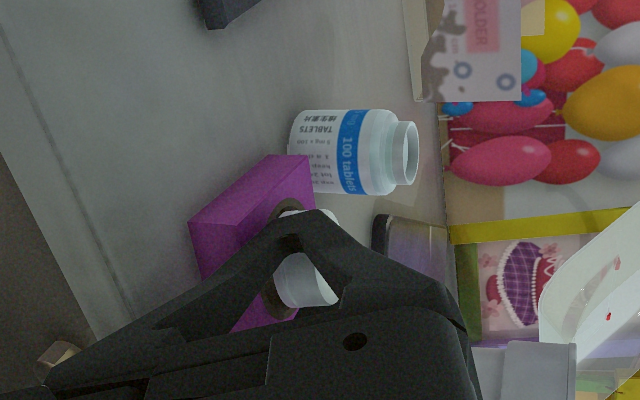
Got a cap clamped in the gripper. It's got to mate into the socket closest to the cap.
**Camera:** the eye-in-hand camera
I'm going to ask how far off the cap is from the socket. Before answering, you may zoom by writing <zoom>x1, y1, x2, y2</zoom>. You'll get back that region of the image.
<zoom>210, 160, 400, 350</zoom>
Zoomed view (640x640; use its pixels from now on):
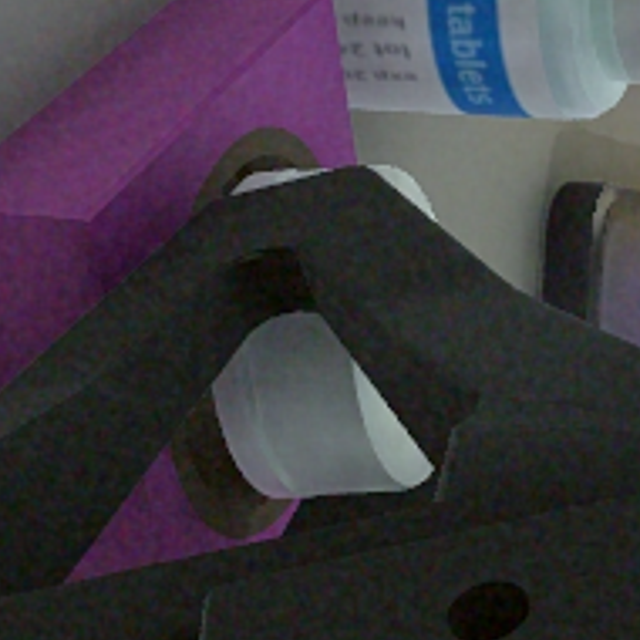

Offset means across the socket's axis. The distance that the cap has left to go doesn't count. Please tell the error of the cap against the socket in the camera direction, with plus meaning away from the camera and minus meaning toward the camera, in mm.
-2.1 mm

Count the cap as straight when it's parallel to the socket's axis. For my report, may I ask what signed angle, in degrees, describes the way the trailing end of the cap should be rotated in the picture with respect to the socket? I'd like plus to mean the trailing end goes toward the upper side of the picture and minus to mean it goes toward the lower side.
-8°

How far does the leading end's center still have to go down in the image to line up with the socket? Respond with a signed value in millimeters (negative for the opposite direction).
-0.1

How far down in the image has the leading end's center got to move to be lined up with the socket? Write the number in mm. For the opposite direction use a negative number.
-0.1

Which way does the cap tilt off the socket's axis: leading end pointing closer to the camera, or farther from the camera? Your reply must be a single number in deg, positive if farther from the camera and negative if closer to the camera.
-2

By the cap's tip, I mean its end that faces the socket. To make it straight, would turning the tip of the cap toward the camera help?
No

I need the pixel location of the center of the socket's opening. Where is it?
[262, 331]

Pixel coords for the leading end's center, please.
[274, 333]

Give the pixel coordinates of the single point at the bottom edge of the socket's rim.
[245, 509]

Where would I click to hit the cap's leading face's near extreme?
[205, 326]

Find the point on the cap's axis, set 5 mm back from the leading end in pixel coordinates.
[329, 330]

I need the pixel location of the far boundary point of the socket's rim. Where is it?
[333, 337]

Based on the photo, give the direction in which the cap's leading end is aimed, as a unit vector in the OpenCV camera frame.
[-0.94, 0.09, 0.34]

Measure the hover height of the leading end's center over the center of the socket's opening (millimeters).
2.2

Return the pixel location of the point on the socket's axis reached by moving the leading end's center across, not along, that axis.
[285, 333]

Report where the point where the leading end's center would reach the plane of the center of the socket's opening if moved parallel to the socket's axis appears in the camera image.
[251, 331]
